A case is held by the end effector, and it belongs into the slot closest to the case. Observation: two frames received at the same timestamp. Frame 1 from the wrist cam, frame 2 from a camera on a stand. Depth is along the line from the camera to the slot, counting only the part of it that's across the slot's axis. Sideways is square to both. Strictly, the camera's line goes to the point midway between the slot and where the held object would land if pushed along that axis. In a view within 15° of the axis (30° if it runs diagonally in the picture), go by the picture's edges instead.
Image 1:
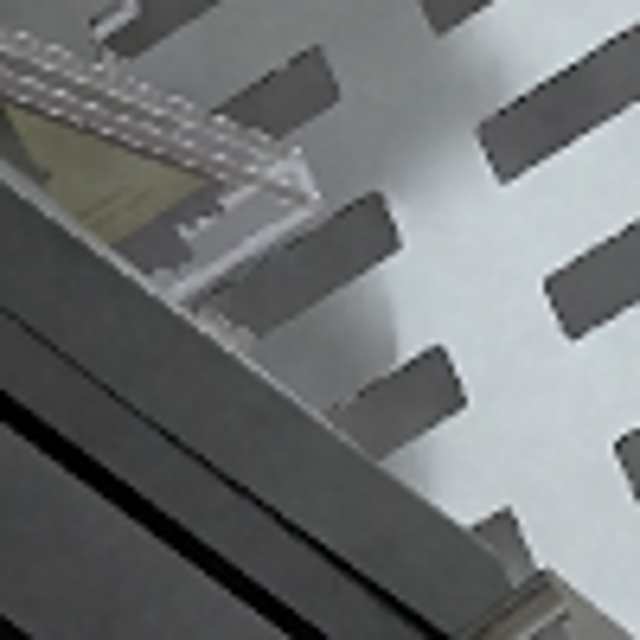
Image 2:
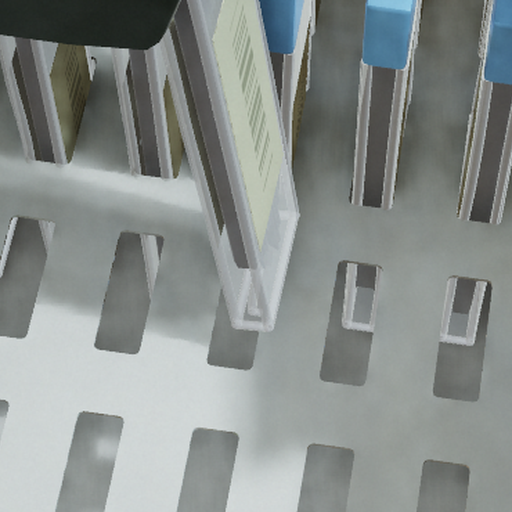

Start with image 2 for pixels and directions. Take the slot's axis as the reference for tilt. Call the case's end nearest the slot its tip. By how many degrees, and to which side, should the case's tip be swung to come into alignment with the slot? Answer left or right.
7 degrees, left
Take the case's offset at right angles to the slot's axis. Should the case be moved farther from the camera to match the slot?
No
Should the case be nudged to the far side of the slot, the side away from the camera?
No
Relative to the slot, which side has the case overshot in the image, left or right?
Right
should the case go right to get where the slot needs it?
no
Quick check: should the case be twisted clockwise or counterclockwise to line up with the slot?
counterclockwise
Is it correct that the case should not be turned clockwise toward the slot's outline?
Yes
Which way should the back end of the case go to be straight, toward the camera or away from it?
Toward the camera, by 4°.
